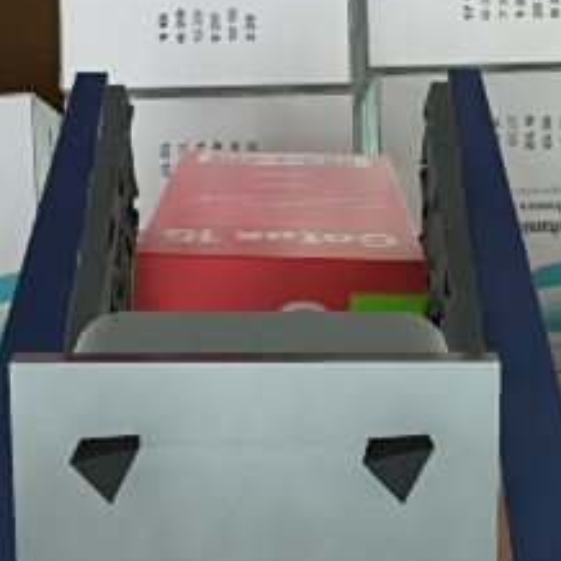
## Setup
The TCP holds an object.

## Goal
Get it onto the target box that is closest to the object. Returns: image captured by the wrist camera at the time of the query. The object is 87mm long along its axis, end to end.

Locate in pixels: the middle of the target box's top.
[212, 247]
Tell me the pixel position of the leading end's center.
[281, 272]
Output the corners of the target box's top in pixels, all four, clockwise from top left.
[62, 97], [356, 90], [363, 400], [68, 406]
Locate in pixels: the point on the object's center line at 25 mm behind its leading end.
[280, 306]
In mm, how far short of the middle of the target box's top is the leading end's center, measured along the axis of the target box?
Can't tell exactly from nearly end-on: about 55 to 94 mm. A side view would help.
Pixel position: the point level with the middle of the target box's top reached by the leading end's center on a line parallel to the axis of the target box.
[280, 276]
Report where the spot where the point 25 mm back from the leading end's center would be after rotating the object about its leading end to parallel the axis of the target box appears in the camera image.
[282, 271]
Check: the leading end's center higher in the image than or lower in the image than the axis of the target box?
Lower
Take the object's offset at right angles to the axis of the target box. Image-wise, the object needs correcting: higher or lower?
Higher
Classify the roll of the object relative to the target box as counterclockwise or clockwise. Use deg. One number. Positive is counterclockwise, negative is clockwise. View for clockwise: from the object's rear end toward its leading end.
-3
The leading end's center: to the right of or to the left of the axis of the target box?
Right
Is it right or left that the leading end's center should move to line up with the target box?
Left
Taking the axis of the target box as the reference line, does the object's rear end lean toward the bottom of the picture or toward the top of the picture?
Down
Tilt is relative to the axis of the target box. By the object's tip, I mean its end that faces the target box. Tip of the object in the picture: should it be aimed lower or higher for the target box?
lower
